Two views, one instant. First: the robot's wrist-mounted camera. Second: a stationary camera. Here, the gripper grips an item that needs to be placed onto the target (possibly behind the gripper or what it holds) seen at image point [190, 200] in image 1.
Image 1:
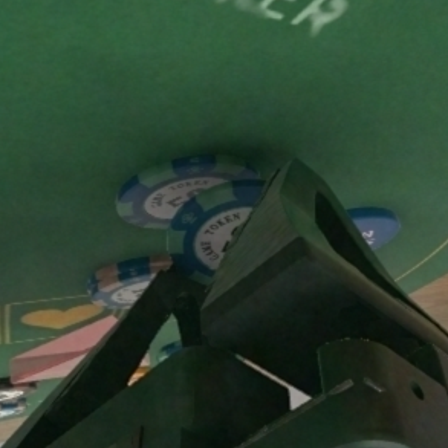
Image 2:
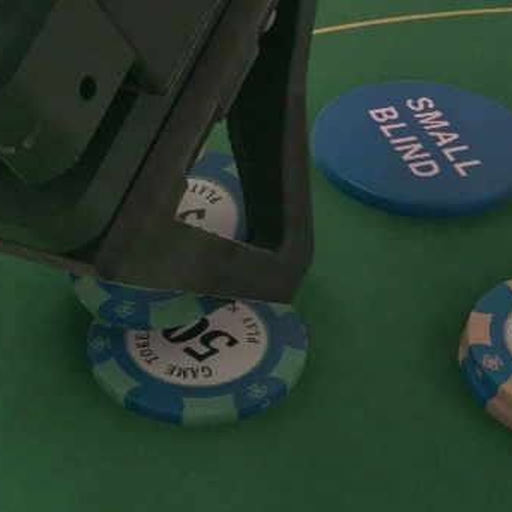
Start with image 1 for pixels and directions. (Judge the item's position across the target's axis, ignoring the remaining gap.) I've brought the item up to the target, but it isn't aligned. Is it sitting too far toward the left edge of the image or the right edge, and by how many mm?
The right edge, 11.5 mm
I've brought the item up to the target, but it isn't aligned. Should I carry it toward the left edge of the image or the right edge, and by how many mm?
The left edge, 11.5 mm
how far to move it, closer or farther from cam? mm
farther, 0.6 mm
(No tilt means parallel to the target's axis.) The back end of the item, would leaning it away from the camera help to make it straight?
Yes
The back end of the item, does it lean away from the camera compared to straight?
No
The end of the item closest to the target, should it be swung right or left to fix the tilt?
It should be swung left.
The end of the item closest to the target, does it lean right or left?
It leans right.
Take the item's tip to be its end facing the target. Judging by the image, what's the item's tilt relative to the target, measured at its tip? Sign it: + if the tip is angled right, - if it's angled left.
3°
